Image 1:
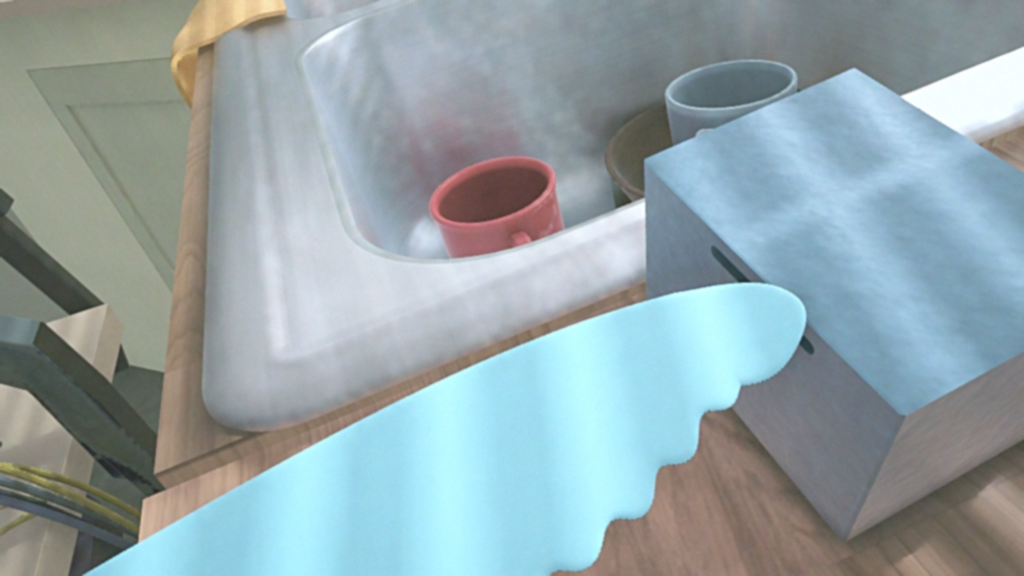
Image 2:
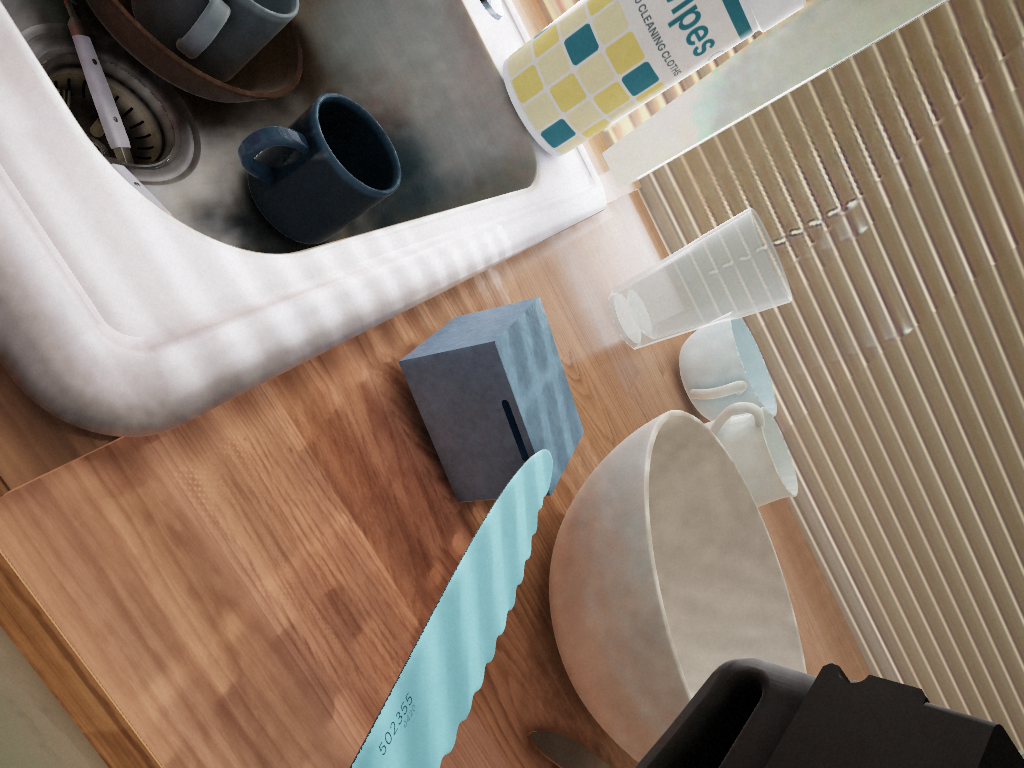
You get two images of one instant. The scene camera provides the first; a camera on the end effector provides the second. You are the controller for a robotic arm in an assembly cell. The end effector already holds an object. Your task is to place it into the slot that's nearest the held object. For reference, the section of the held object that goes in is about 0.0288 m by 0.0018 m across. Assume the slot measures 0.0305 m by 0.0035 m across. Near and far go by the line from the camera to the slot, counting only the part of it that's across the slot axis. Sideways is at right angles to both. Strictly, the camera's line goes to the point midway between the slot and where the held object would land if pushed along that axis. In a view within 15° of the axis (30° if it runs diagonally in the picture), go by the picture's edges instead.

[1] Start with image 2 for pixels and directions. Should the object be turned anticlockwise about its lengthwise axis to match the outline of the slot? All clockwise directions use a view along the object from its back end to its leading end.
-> Yes
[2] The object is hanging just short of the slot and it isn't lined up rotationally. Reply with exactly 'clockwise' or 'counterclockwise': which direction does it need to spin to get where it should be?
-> counterclockwise
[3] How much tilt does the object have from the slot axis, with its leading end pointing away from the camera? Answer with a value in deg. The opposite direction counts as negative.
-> -1
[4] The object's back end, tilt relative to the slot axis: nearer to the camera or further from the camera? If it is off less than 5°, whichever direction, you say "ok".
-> ok
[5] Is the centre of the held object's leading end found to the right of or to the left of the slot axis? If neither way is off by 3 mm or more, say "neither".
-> Right
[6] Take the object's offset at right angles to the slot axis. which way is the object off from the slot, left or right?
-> right
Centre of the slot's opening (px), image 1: [758, 296]
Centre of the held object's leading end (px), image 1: [797, 298]
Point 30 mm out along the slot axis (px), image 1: [620, 364]
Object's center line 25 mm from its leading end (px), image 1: [668, 366]
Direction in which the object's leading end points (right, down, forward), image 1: [0.89, -0.42, 0.20]
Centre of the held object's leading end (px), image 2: [550, 456]
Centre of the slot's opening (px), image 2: [515, 431]
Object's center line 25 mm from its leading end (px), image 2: [531, 491]
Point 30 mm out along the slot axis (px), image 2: [488, 469]
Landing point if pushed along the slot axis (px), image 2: [553, 452]
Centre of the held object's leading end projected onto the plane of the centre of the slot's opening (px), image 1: [814, 290]
